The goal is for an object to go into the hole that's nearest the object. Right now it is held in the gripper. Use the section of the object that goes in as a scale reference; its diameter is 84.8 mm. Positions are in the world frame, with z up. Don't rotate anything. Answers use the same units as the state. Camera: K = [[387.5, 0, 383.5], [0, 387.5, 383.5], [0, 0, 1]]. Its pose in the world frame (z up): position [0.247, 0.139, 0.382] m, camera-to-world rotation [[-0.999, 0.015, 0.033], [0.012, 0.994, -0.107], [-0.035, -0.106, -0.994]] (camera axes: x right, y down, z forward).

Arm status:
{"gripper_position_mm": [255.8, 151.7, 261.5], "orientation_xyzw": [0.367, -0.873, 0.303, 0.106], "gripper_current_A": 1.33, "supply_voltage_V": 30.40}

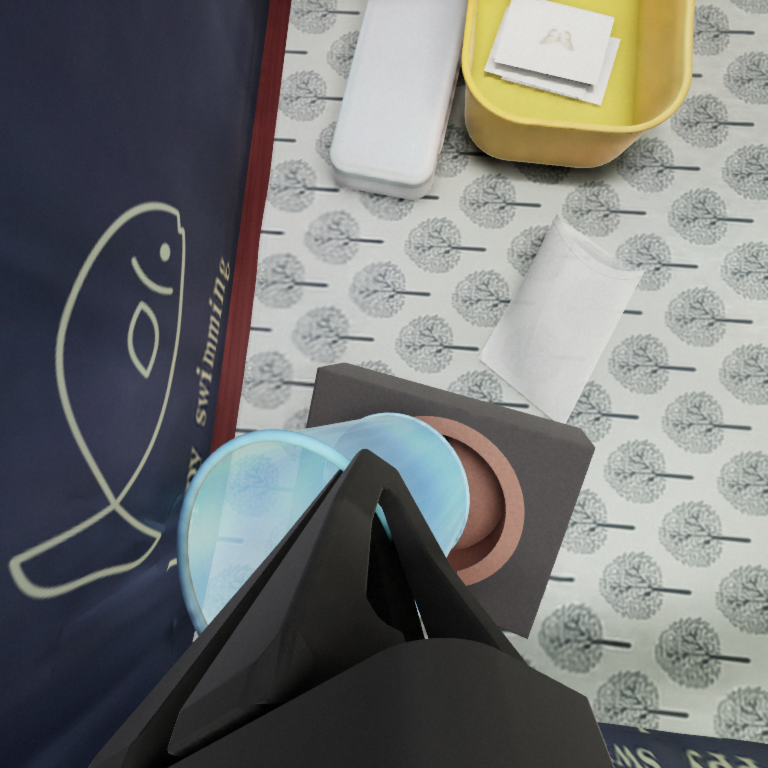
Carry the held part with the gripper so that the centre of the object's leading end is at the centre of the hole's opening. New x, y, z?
[233.8, 163.5, 239.3]
